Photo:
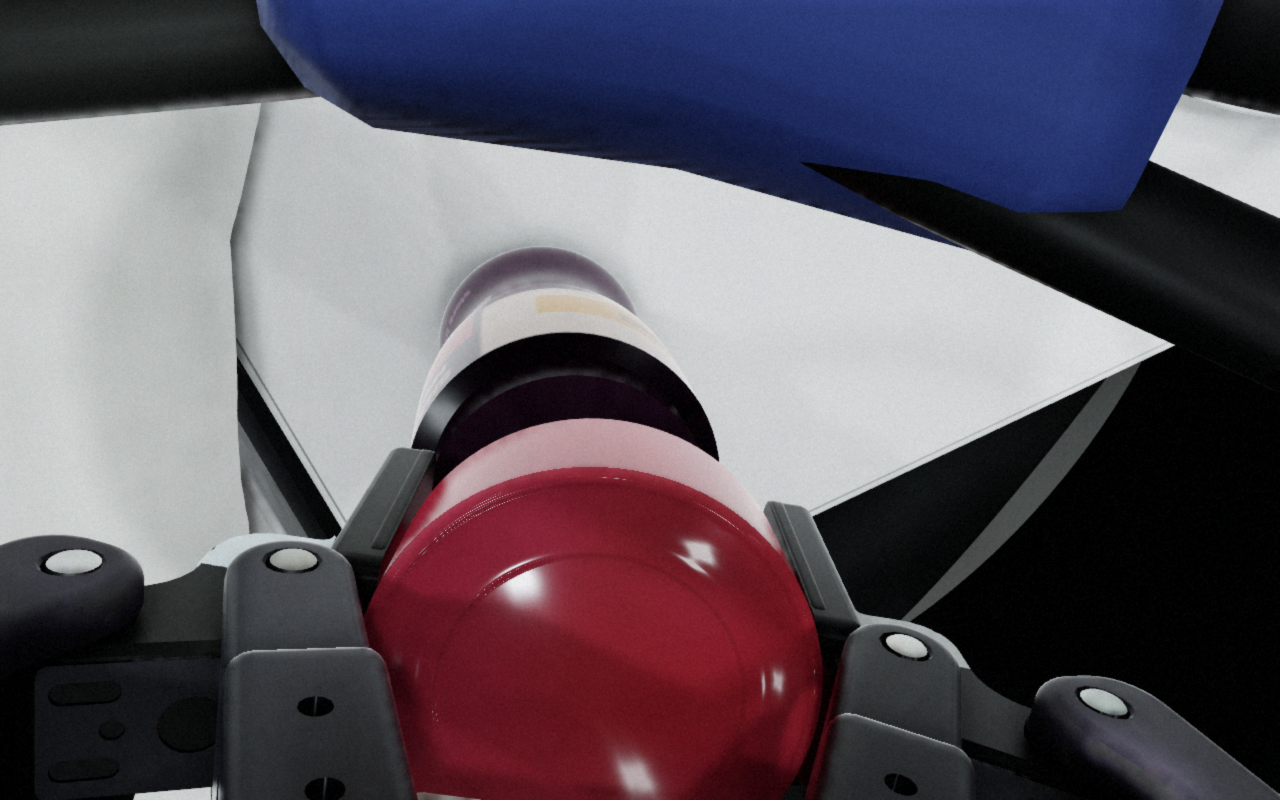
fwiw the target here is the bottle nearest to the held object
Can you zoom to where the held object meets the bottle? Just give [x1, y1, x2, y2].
[290, 200, 890, 800]
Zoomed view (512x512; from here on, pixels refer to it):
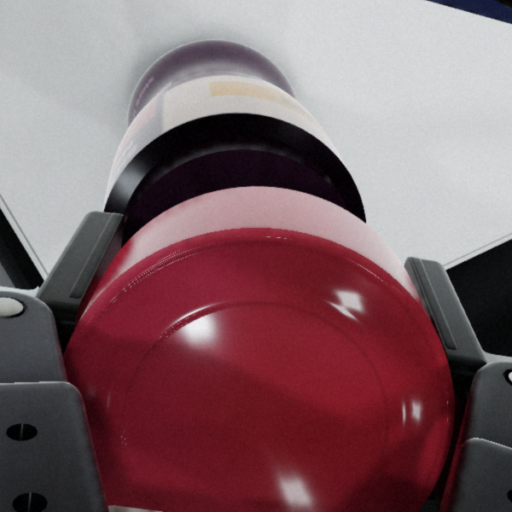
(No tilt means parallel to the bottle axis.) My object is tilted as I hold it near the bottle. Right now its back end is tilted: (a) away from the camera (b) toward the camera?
b
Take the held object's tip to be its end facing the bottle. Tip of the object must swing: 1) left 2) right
1
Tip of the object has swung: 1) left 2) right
2
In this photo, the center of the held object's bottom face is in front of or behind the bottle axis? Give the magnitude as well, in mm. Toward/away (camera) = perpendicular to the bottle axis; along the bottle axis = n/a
Behind, 3.4 mm
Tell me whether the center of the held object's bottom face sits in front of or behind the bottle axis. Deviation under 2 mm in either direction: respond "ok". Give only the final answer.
Behind
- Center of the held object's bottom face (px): (256, 348)
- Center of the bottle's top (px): (240, 268)
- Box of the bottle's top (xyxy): [115, 149, 360, 377]
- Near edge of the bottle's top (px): (218, 150)
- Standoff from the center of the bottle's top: 22.7 mm
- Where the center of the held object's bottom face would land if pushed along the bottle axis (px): (245, 285)
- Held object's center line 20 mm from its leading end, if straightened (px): (271, 425)
